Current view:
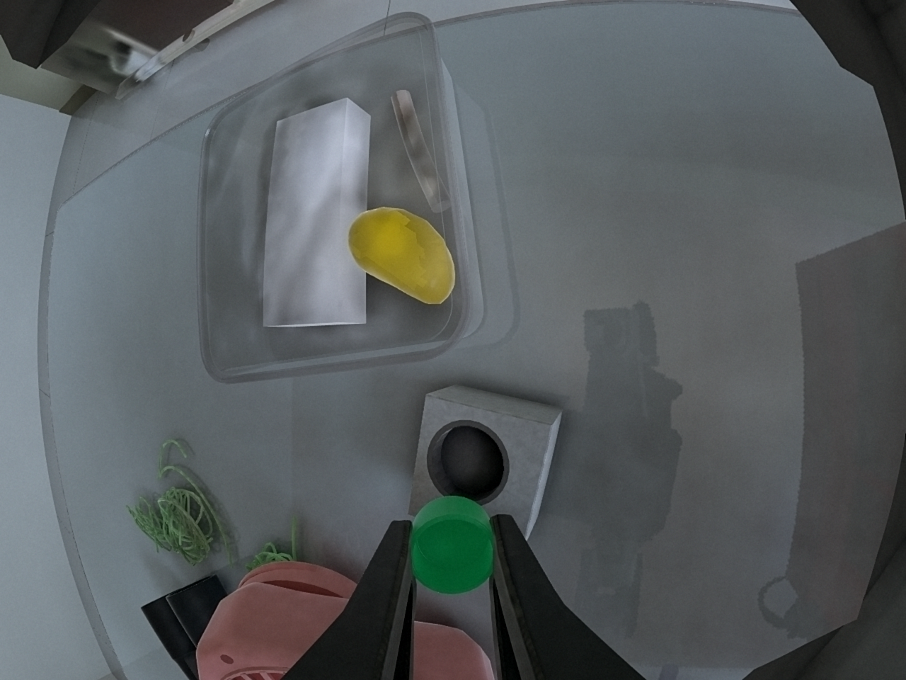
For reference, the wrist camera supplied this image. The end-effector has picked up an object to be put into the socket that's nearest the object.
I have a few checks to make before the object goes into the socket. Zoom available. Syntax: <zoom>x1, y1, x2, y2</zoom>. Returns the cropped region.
<zoom>390, 390, 600, 600</zoom>
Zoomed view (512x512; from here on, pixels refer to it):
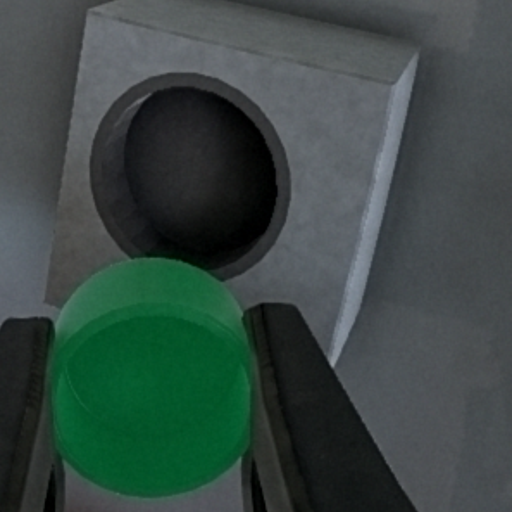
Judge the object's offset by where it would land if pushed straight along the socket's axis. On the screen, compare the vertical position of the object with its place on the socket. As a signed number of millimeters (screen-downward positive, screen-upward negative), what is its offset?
+11.5 mm
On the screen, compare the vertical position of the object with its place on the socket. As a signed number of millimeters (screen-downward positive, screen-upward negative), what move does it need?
-11.5 mm
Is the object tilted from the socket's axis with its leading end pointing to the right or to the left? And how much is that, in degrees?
22.0 degrees left
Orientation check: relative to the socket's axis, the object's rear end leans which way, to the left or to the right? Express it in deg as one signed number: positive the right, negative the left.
22.0
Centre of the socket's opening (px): (186, 181)
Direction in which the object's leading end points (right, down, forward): [-0.02, 0.00, 1.00]
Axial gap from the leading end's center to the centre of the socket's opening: 23.2 mm
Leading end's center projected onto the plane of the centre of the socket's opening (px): (218, 271)
